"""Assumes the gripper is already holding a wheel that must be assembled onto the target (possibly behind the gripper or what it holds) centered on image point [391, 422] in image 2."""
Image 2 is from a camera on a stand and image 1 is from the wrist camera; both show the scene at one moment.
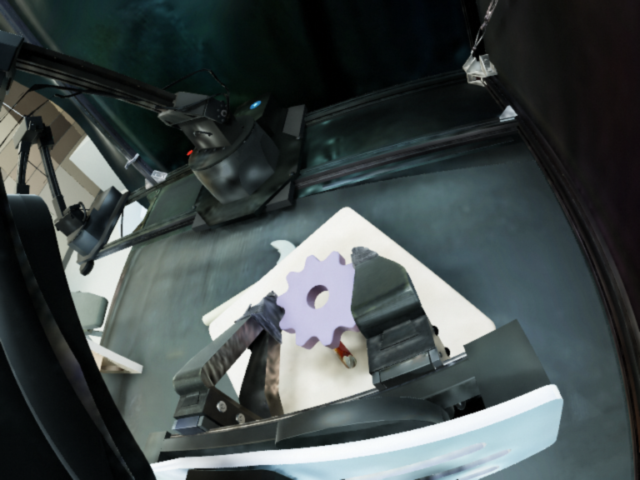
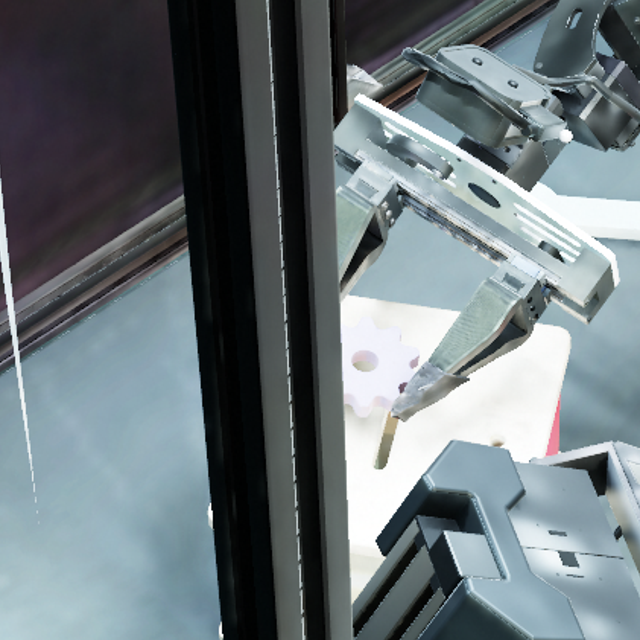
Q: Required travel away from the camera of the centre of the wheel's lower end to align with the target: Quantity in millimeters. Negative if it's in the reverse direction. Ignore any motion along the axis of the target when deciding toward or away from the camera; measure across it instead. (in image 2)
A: -6

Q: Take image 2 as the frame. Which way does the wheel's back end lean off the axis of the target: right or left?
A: Right

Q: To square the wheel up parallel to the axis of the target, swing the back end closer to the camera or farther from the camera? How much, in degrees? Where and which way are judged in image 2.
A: Farther, 2°

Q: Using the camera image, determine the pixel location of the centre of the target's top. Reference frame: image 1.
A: [325, 333]

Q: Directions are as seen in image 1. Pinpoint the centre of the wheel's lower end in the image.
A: [325, 302]

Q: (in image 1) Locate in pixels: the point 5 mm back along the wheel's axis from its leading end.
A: [321, 299]

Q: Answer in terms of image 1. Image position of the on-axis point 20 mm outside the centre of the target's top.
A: [312, 322]

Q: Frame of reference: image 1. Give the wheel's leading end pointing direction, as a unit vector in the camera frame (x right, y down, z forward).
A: [0.48, 0.48, 0.73]

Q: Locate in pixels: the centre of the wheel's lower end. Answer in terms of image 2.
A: [363, 371]

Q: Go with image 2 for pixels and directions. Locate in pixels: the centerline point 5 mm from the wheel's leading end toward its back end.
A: [364, 365]

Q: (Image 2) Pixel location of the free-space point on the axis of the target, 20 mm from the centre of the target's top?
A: [391, 396]

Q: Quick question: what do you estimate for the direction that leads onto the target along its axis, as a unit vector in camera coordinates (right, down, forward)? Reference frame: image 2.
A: [0.08, 0.60, 0.79]

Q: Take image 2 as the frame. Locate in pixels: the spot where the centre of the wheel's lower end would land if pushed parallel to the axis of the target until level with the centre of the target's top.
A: [364, 412]

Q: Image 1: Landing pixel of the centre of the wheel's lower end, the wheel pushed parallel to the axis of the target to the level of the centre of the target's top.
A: [345, 322]

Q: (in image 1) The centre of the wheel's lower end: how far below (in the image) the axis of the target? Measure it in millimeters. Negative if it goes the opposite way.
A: -5

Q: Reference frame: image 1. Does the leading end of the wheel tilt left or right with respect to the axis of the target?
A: Right

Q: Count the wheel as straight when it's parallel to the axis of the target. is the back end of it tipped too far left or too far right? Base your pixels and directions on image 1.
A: left
